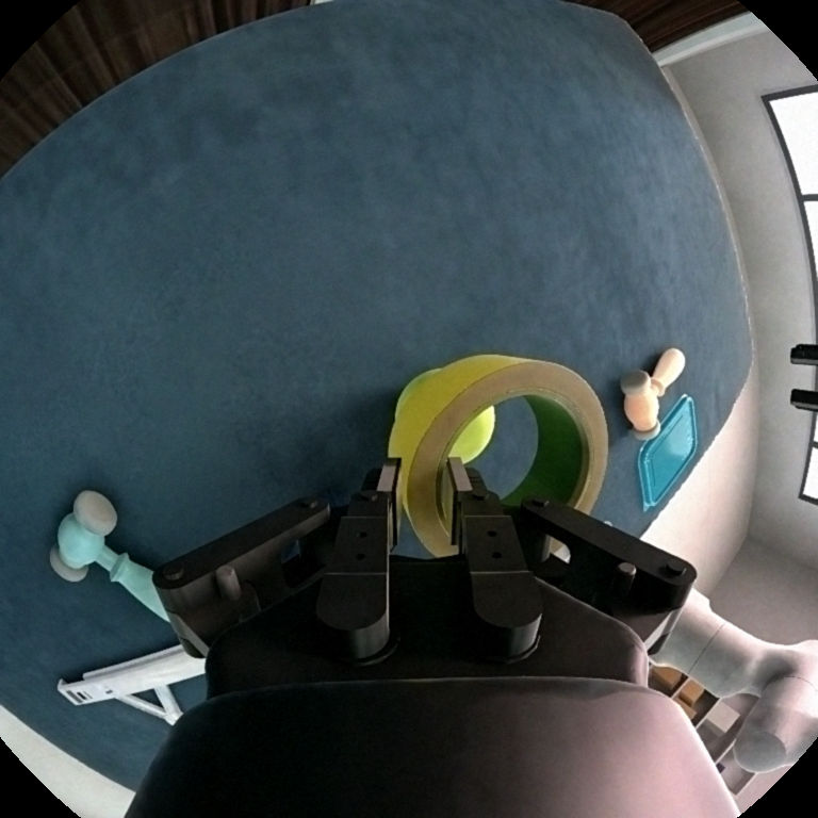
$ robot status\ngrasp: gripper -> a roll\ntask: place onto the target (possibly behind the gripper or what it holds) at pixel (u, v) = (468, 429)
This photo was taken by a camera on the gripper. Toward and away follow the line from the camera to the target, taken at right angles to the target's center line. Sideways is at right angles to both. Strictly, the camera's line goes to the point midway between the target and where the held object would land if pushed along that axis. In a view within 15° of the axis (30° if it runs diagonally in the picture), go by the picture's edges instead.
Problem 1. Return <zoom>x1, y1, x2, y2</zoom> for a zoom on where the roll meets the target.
<zoom>330, 280, 640, 590</zoom>
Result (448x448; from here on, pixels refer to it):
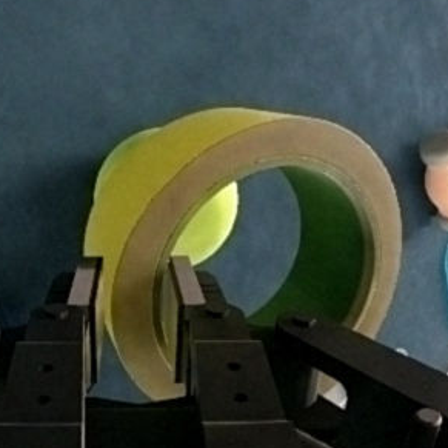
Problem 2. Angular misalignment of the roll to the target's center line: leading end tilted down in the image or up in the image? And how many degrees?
4° up
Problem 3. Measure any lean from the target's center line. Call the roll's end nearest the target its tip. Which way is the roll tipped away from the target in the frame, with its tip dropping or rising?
rising
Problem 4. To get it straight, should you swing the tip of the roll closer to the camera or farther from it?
closer
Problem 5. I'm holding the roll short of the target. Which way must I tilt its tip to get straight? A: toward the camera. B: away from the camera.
A
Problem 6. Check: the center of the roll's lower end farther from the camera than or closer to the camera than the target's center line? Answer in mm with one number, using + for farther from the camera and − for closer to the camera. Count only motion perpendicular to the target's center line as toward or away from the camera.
5.4
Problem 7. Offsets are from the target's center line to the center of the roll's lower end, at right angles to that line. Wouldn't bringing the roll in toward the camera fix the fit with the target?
Yes
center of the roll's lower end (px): (217, 241)
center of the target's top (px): (200, 215)
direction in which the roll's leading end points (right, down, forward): [-0.20, -0.19, 0.96]
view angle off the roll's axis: 29°
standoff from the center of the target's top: 11.2 mm
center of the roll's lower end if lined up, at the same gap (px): (214, 222)
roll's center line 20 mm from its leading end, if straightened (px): (246, 256)
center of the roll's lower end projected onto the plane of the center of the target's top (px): (203, 233)
